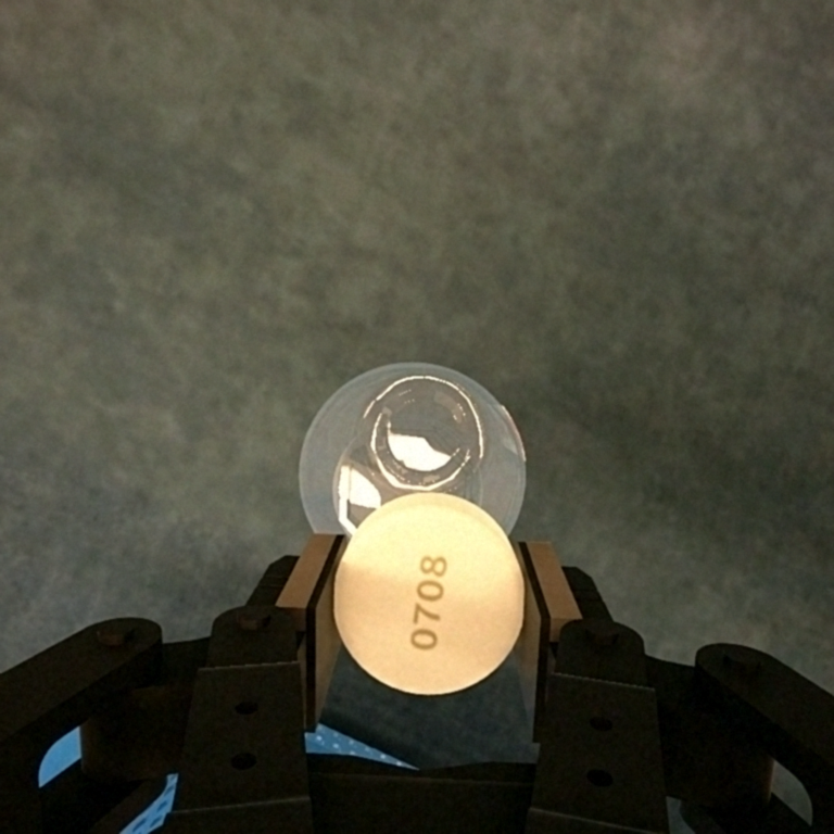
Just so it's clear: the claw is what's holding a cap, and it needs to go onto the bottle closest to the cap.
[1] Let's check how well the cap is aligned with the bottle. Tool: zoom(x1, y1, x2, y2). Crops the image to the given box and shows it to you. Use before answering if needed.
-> zoom(140, 314, 660, 834)
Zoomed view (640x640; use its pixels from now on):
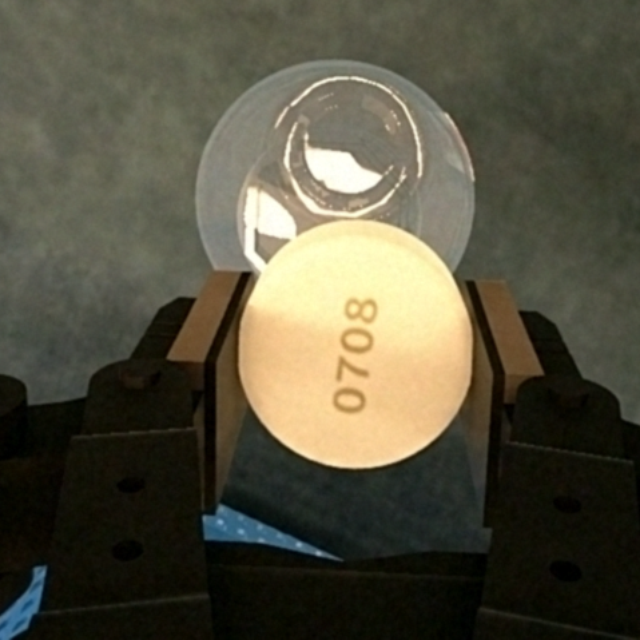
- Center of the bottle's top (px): (327, 225)
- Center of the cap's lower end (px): (356, 324)
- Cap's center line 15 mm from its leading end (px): (355, 352)
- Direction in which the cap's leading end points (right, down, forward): [0.03, -0.07, 1.00]
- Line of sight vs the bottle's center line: 9°
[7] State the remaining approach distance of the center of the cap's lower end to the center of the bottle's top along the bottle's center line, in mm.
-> Unclear from nearly end-on: probably 0 to 15 mm. A look from the side would help.
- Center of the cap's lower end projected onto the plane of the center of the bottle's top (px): (356, 312)
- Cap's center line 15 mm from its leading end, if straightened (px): (354, 350)
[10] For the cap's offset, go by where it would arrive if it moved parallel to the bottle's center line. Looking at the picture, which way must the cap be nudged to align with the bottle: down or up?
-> Up
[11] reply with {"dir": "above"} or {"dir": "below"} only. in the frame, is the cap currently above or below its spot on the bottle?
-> {"dir": "below"}
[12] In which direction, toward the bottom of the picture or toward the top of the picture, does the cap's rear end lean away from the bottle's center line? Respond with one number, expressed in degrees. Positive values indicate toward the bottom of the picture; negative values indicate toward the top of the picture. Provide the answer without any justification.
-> 1
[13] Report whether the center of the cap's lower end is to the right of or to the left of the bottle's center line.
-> Right
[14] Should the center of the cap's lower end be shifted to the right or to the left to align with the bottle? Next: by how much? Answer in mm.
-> Left, 5.2 mm
